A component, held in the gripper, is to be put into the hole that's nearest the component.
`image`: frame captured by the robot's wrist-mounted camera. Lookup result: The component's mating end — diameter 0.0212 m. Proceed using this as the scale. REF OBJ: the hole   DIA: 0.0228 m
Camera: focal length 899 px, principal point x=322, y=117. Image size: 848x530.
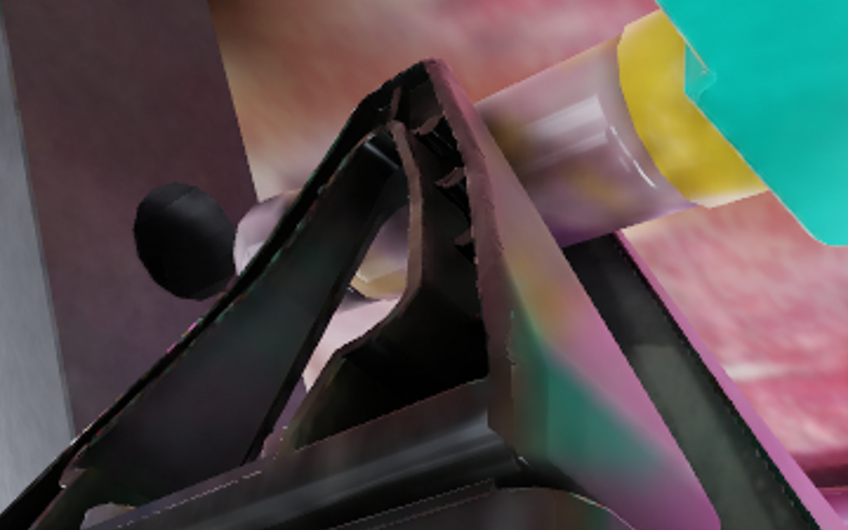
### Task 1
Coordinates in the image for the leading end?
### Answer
x=281, y=265
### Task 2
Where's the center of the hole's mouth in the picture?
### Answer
x=187, y=240
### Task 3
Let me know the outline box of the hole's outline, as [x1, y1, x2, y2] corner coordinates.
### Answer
[133, 181, 237, 301]
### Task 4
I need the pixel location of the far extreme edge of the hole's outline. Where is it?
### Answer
x=229, y=219
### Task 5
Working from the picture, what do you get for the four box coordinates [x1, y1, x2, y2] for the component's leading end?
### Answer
[228, 203, 330, 330]
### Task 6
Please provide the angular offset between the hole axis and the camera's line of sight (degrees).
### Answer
39 degrees
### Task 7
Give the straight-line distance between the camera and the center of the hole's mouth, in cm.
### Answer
16.8 cm
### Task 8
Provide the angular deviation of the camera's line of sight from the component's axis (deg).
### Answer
42 degrees
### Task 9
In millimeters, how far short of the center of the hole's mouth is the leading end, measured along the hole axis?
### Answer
25.9 mm
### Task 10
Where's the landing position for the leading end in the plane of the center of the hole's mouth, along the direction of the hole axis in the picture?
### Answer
x=189, y=310
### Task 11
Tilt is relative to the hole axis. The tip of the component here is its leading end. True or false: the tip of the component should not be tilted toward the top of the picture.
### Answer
True
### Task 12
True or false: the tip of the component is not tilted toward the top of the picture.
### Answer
False
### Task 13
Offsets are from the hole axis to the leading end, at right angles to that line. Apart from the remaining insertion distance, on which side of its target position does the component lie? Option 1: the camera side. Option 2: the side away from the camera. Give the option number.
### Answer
1
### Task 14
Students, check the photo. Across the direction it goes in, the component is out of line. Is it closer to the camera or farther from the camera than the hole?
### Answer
Closer
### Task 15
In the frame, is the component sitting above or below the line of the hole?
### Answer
Below
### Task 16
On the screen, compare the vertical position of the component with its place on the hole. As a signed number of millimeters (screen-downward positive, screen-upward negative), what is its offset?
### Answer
+11.2 mm
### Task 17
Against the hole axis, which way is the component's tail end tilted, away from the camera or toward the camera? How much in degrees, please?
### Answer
toward, 2 degrees
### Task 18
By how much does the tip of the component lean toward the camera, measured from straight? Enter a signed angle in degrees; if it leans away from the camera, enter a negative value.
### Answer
-2°
